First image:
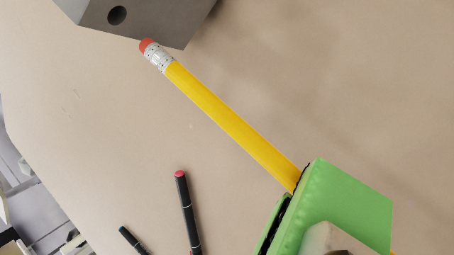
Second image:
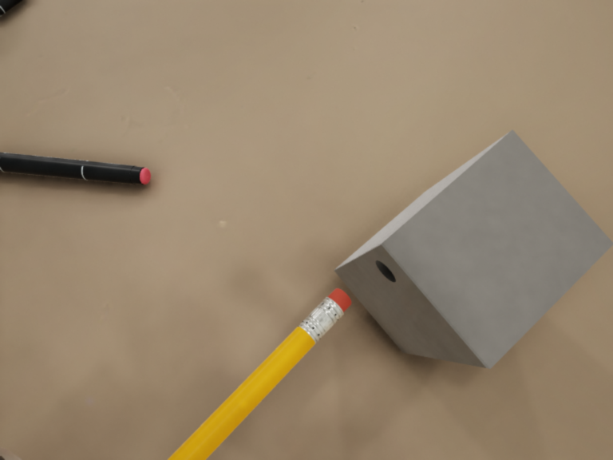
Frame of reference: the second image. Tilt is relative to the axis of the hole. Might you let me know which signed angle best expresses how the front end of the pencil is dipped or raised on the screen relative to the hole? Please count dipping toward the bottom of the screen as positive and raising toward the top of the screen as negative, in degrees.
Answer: -4°
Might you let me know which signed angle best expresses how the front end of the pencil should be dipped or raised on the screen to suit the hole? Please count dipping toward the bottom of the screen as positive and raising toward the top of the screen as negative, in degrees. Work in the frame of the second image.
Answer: +4°
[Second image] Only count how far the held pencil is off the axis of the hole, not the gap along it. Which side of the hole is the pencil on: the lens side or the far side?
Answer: the far side
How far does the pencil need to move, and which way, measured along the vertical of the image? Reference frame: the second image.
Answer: 2.7 mm toward the bottom
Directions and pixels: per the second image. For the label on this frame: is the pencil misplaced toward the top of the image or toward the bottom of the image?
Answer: Top
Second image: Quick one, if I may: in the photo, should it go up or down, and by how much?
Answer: Down, 2.7 mm
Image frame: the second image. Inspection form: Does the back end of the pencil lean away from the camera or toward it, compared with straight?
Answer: The back end leans 6° toward the camera.
